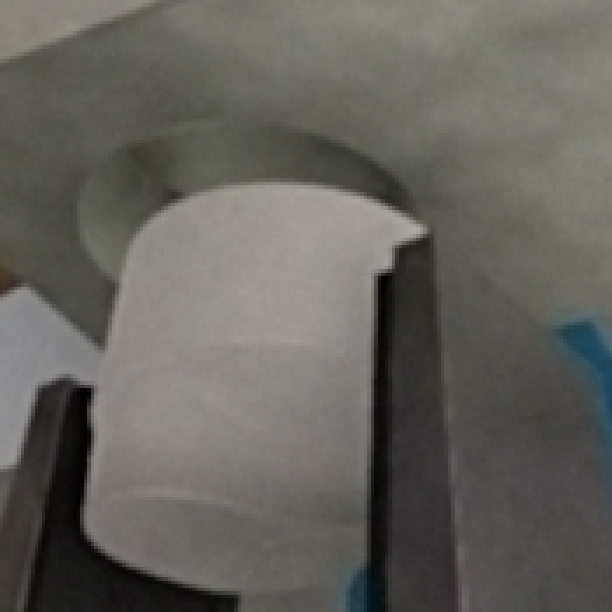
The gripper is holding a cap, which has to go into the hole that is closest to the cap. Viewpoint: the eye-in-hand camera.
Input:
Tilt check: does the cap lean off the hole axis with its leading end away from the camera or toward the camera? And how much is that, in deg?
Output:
away, 1 degree

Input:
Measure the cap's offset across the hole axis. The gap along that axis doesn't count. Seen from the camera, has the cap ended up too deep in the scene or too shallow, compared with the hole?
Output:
Too shallow

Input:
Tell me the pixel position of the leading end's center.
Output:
(291, 290)

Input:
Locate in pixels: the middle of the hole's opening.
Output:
(251, 237)

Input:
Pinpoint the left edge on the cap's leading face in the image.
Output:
(125, 271)

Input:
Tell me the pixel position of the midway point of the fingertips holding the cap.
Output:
(305, 390)

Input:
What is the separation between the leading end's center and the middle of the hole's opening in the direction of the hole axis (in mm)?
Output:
7.6 mm

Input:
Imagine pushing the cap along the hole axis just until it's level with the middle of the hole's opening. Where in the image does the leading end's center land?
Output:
(297, 225)

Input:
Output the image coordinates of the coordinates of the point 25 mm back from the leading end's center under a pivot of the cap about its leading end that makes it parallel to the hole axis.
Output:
(268, 552)
